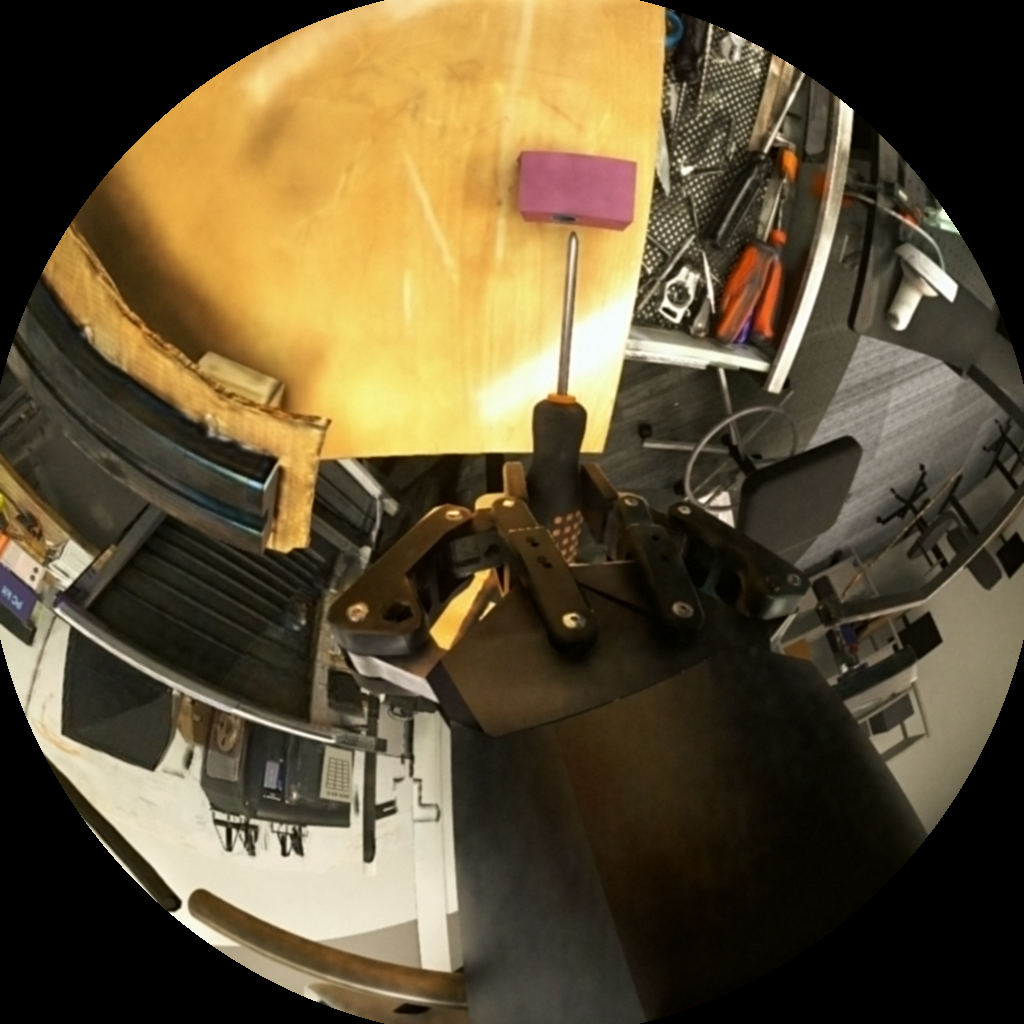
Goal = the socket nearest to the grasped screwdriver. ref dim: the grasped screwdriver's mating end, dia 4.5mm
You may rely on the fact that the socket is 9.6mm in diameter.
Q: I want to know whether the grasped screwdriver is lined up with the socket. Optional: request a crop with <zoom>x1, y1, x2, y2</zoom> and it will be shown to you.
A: <zoom>520, 190, 630, 300</zoom>
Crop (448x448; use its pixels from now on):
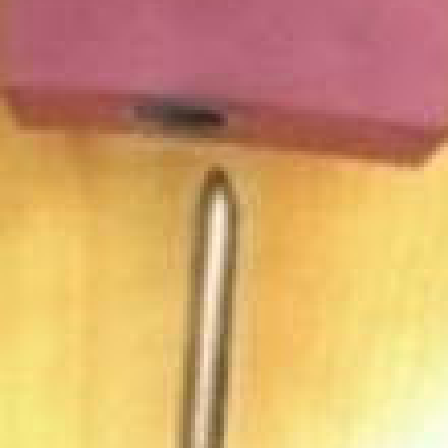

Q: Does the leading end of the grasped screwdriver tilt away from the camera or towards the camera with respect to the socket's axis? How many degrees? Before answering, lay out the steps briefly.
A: If it were straight, the grasped screwdriver would be seen about 80° from end-on
It's seen about 73° from end-on
Its rear end leans 80 - 73 = 7° towards the camera, so its leading end points away from the camera
=> away, 7 deg

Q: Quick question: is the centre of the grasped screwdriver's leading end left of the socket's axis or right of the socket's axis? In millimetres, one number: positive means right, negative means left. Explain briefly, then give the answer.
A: Leading end at [217, 170], socket at [180, 116]
Gap along the axis ≈ 6.2 mm
Pushed straight in, it lands at [221, 114]
Its miss has a component of 41.0 px right
Scale that way ≈ 10.3 px/mm
Offset = 41.0 / 10.3 = 4.0 mm
=> 4.0

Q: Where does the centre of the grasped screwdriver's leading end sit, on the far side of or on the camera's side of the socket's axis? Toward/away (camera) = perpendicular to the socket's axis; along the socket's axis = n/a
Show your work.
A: Leading end at [217, 170], socket at [180, 116]
Gap along the axis ≈ 6.2 mm
Pushed straight in, it lands at [221, 114]
Its miss has a component of 6.5 px towards the camera
Scale that way ≈ 1.98 px/mm
Offset = 6.5 / 1.98 = 3.3 mm
=> camera's side

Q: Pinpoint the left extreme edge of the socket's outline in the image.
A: [131, 113]

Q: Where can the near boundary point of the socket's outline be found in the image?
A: [180, 107]

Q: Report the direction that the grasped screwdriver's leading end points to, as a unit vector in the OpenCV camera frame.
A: [0.06, -0.88, -0.46]

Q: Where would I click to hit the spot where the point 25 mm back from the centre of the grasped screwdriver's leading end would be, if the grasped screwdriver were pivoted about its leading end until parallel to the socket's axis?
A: [200, 405]

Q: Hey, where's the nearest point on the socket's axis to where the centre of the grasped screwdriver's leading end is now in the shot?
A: [176, 172]
